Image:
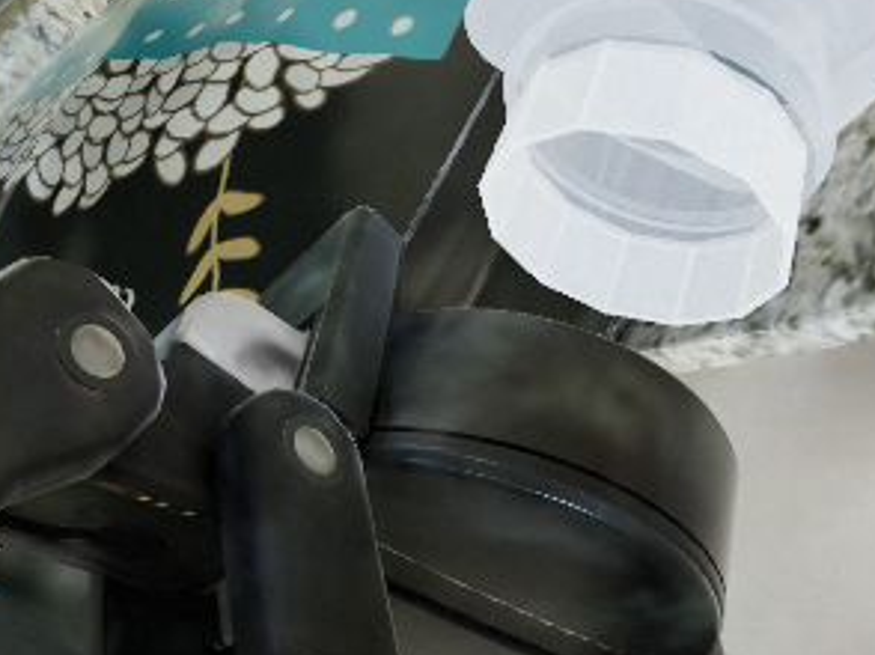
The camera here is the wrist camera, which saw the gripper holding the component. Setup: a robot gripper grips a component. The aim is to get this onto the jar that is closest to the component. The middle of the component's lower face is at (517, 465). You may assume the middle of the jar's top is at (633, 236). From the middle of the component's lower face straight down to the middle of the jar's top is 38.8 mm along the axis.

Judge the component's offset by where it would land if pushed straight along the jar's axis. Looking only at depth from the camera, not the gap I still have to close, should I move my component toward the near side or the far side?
Toward the far side.
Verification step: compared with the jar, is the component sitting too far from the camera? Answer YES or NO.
NO
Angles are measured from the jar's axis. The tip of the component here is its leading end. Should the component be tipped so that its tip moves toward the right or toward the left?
Its tip should move toward the right.
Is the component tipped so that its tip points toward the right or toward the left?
Its tip points toward the left.
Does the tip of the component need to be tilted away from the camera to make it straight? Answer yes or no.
no
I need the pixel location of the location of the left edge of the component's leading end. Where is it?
(309, 399)
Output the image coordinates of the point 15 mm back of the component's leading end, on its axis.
(484, 569)
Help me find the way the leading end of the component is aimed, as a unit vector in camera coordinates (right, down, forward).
[0.29, -0.55, 0.79]
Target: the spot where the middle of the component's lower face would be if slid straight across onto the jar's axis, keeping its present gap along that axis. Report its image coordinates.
(553, 485)
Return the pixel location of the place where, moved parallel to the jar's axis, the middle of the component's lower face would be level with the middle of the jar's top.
(603, 214)
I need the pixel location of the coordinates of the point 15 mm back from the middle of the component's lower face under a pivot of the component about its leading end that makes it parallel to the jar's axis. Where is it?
(474, 579)
